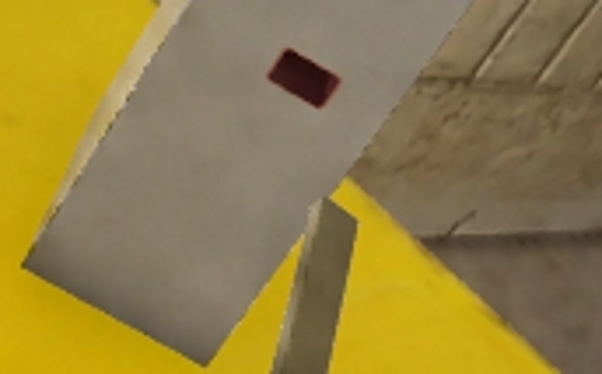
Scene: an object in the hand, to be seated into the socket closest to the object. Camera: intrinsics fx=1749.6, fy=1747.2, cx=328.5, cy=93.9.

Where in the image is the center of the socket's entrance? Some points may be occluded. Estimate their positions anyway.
[303, 78]
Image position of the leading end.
[335, 213]
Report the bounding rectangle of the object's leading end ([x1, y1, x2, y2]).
[310, 192, 361, 233]
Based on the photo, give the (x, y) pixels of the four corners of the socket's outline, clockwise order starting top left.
[287, 47], [341, 79], [320, 109], [266, 78]
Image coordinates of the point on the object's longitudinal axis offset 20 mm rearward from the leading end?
[313, 311]
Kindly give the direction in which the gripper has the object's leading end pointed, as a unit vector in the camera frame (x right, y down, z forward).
[0.14, -0.54, 0.83]
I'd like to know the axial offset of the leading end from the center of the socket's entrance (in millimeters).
34.8 mm
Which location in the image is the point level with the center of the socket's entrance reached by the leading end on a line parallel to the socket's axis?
[361, 87]
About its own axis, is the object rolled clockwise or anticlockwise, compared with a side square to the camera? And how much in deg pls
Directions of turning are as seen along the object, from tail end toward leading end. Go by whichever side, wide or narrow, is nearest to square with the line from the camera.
Clockwise, 29°
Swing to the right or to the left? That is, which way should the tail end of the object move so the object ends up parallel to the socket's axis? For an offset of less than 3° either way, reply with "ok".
ok
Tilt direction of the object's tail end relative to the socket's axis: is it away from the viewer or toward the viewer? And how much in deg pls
Away, 5°
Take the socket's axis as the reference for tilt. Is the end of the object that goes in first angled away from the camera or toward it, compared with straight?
toward
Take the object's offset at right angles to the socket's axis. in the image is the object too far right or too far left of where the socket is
too far right
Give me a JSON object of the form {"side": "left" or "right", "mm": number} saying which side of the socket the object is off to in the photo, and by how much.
{"side": "right", "mm": 8.6}
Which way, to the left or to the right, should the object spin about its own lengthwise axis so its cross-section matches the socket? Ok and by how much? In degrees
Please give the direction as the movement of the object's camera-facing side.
Left, 9°
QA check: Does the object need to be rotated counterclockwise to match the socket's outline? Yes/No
Yes
